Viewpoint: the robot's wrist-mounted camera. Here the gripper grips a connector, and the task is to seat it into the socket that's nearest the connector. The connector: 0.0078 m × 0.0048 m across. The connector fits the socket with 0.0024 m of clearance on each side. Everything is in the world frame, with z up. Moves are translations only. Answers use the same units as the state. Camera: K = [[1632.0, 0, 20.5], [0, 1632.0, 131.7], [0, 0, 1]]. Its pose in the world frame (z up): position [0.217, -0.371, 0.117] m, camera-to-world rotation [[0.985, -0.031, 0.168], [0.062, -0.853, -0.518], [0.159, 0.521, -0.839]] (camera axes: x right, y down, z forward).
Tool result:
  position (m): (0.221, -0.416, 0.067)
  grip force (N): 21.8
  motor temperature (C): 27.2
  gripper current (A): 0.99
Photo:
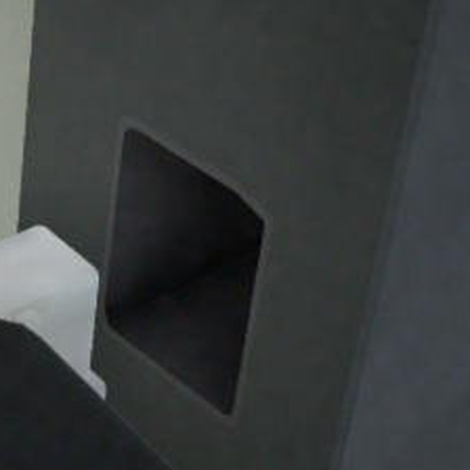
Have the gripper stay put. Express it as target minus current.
(0.000, 0.000, 0.000)

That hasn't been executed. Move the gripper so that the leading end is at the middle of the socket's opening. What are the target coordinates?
(0.228, -0.419, 0.060)
